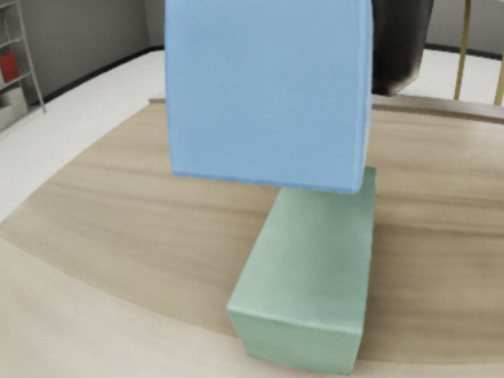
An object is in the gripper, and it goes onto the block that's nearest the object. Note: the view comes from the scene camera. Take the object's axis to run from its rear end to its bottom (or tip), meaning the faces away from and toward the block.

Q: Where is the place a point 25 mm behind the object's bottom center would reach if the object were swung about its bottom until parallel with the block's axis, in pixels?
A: [300, 29]
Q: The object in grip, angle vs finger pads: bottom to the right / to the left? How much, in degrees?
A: 0 degrees
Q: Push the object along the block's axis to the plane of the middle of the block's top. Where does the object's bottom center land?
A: [307, 220]
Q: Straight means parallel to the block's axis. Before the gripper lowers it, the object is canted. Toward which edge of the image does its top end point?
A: Right
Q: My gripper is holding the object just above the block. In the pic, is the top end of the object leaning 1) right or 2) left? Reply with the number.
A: 1
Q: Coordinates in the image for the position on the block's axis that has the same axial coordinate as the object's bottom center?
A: [318, 142]
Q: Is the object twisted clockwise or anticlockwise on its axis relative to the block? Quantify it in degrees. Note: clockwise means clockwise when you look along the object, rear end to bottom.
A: Clockwise, 1 degree
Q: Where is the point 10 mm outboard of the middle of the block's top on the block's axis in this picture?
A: [318, 192]
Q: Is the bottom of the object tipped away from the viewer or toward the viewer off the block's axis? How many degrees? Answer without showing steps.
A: Toward, 16 degrees
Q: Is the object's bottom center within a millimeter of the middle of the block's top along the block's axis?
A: No
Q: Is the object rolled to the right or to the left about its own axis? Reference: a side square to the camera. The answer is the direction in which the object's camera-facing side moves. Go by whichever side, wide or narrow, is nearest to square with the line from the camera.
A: Left
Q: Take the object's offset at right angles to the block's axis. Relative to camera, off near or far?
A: Far
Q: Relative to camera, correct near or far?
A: Near
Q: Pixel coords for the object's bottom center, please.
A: [304, 141]
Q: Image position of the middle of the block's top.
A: [318, 222]
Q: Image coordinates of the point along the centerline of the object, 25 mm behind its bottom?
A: [306, 29]
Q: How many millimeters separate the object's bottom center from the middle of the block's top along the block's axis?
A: 23.8 mm
